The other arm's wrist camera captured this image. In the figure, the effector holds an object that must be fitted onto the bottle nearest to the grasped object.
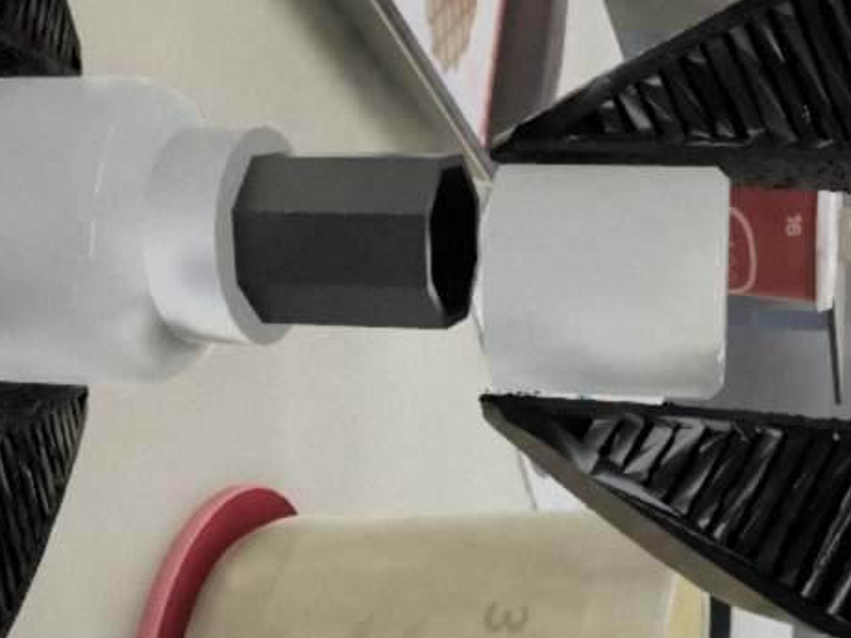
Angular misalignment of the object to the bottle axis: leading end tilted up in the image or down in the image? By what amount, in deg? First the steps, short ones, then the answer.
Leading end at [503, 278]
20 mm back along its center line: [671, 283]
If it were straight, that would be at [669, 283]
The difference has a component of 0.0 px down in the image
At about 8.6 px/mm, that's 0.0 / 8.6 = 0.0 mm
Its tail end leans asin(0.0 / 20) = 0° that way
=> 0°

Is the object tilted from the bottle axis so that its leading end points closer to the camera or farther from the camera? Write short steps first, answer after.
If it were straight, the object would be seen about 74° from end-on
It's seen about 80° from end-on
Its tail end leans 80 - 74 = 6° farther from the camera, so its leading end points closer to the camera
=> closer

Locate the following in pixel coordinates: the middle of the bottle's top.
[454, 241]

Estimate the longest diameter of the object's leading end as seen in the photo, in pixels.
228 px

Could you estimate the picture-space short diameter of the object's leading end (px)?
40 px

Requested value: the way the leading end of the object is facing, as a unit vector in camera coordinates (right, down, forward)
[-0.99, -0.03, 0.12]

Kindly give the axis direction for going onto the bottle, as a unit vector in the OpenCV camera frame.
[-0.97, -0.04, 0.23]

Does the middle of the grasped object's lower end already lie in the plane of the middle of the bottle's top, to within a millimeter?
no

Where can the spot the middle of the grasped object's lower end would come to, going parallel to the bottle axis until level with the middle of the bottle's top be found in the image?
[453, 277]

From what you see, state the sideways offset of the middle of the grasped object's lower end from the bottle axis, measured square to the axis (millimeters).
4.4 mm
